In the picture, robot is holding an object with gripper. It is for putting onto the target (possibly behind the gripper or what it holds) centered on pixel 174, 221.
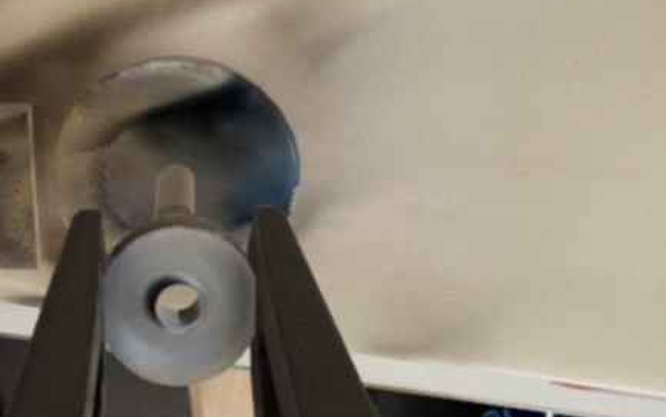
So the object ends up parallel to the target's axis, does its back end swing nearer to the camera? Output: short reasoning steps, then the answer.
Leading end at [177, 288]
10 mm back along its center line: [180, 311]
If it were straight, that would be at [176, 333]
The difference has a component of 20.2 px nearer to the camera
At about 6.45 px/mm, that's 20.2 / 6.45 = 3.1 mm
Its back end leans asin(3.1 / 10) = 18° that way, so its leading end points further from the camera
=> no
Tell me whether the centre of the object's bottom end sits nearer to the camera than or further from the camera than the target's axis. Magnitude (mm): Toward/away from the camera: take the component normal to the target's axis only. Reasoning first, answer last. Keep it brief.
Leading end at [177, 288], target at [174, 221]
Gap along the axis ≈ 4.3 mm
Pushed straight on, it lands at [177, 270]
Its miss has a component of 49.1 px further from the camera
Scale that way ≈ 6.12 px/mm
Offset = 49.1 / 6.12 = 8.0 mm
=> further, 8.0 mm
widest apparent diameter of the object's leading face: 152 px
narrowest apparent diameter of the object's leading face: 147 px
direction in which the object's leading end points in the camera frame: [-0.06, -0.13, 0.99]
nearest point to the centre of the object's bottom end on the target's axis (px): [173, 238]
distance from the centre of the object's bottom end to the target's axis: 8.1 mm
